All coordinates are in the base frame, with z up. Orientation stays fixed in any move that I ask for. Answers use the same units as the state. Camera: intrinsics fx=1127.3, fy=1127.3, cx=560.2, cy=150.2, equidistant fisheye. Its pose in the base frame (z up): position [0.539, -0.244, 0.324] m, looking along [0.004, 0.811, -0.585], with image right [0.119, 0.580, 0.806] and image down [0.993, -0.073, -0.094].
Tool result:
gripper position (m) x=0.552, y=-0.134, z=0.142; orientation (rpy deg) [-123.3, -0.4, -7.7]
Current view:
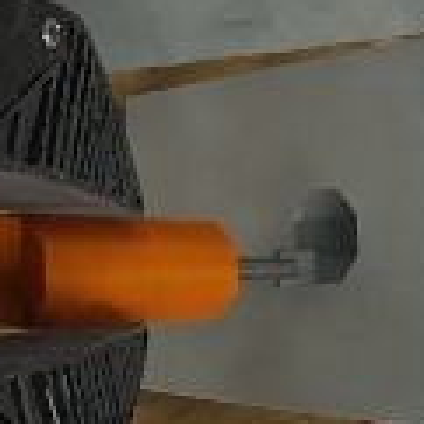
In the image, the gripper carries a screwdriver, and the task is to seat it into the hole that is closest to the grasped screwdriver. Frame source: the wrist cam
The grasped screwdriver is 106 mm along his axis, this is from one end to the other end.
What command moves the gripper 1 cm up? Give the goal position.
x=0.552, y=-0.134, z=0.152

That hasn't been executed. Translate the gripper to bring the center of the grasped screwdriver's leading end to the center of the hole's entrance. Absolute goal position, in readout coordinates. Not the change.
x=0.545, y=-0.132, z=0.144
